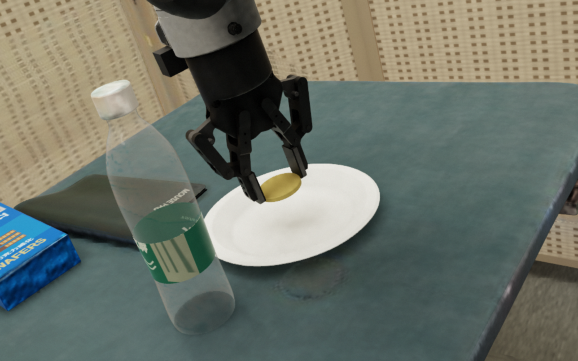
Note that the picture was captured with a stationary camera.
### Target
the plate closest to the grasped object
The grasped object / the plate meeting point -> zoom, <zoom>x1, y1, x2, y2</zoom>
<zoom>120, 31, 450, 361</zoom>
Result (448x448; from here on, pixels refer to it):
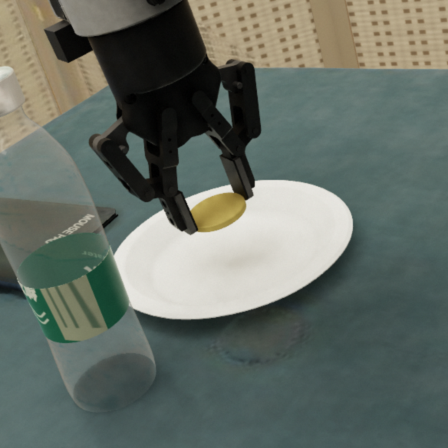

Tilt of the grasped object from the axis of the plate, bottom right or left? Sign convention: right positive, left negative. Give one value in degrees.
+6

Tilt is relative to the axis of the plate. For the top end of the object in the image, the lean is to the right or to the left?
left

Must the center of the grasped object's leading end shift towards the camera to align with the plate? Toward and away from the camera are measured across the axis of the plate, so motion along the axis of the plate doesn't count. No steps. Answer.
No

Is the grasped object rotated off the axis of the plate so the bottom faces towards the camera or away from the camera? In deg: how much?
0°
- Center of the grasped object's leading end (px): (217, 215)
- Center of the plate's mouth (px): (228, 239)
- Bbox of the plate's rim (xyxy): [125, 186, 334, 304]
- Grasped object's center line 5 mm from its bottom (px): (215, 209)
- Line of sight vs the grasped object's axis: 62°
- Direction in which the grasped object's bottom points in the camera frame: [0.33, 0.83, 0.46]
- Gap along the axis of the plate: 28 mm
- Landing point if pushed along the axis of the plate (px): (226, 244)
